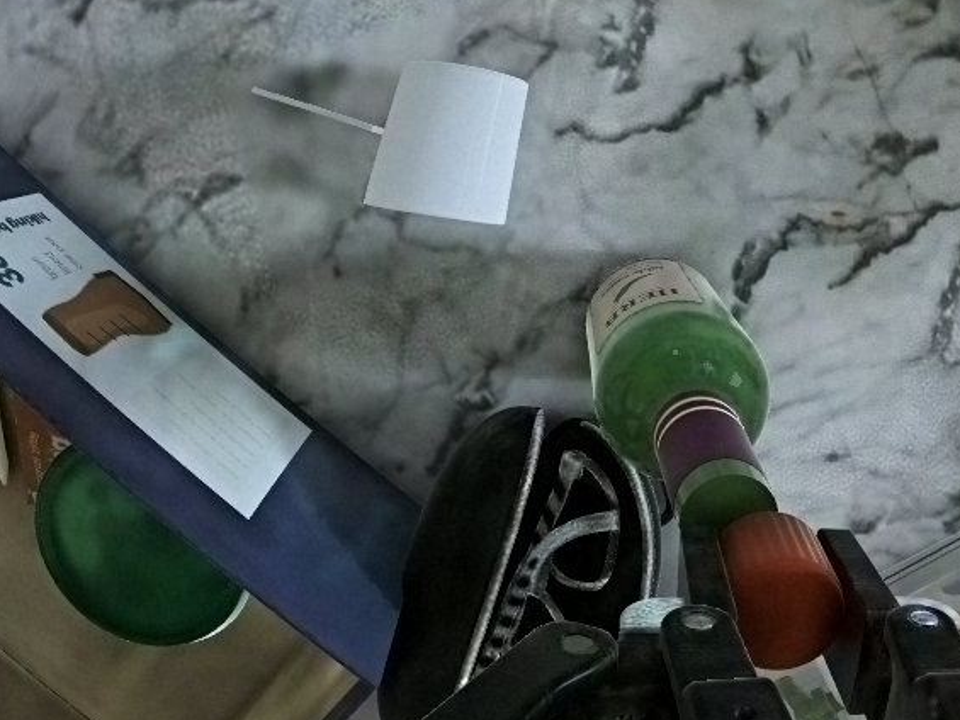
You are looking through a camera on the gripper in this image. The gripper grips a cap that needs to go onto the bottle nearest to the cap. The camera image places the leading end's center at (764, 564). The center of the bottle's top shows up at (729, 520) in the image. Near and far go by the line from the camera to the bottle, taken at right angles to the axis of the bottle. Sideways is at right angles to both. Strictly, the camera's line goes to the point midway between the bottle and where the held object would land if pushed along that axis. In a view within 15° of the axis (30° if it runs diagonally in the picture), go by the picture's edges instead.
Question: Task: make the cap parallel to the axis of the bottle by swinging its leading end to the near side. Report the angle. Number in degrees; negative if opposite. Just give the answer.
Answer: 5

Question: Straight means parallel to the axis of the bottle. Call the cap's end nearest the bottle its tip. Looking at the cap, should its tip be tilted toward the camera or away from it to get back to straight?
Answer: toward

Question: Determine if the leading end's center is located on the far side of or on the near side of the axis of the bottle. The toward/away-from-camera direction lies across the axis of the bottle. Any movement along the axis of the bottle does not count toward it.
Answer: Far side

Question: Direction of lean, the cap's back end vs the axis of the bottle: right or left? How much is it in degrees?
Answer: 1 degree left

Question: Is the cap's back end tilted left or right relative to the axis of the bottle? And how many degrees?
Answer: 1 degree left
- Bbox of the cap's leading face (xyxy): [706, 510, 822, 615]
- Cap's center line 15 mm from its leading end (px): (777, 600)
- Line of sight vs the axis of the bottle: 30 degrees
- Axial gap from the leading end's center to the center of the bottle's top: 0.57 cm
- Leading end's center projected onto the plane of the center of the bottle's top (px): (759, 550)
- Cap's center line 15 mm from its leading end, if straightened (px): (781, 605)
